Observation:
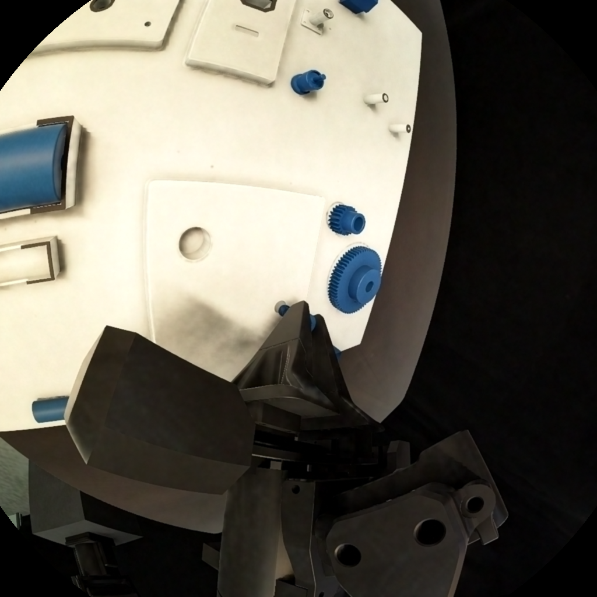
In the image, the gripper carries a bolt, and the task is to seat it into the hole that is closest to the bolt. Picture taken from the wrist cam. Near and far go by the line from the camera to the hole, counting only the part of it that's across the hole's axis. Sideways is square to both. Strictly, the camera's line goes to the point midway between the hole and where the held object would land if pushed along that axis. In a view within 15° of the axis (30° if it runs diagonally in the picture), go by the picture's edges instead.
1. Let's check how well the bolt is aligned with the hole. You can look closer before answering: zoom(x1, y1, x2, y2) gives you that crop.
zoom(250, 260, 350, 360)
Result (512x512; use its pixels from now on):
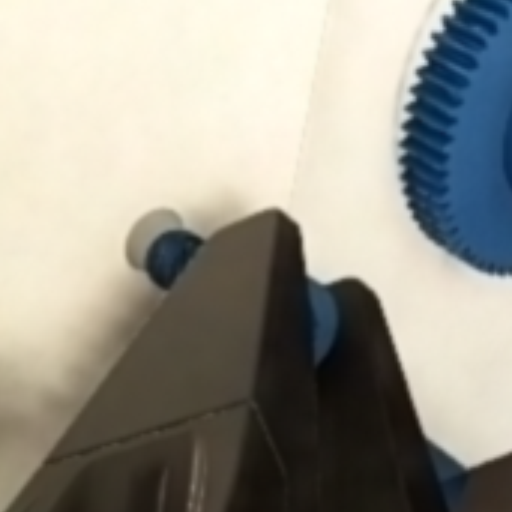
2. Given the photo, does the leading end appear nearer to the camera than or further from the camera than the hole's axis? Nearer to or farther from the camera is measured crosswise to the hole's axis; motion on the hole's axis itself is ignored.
Further
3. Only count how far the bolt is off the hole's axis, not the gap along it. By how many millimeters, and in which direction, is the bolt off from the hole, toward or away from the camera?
3.3 mm away from the camera
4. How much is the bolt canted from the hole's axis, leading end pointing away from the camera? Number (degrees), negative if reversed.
+9.9
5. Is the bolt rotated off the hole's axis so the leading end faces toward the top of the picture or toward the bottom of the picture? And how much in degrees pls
4.0° down
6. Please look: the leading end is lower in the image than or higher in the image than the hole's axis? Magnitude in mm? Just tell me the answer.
0.3 mm lower
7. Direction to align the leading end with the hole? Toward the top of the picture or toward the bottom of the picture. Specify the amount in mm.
0.3 mm up
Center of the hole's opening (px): [155, 240]
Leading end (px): [172, 257]
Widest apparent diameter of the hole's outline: 69 px
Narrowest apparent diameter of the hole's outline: 49 px
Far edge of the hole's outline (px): [174, 255]
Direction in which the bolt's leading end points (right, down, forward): [-0.54, -0.27, 0.80]
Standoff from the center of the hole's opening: 1.1 mm
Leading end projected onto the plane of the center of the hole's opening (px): [168, 253]
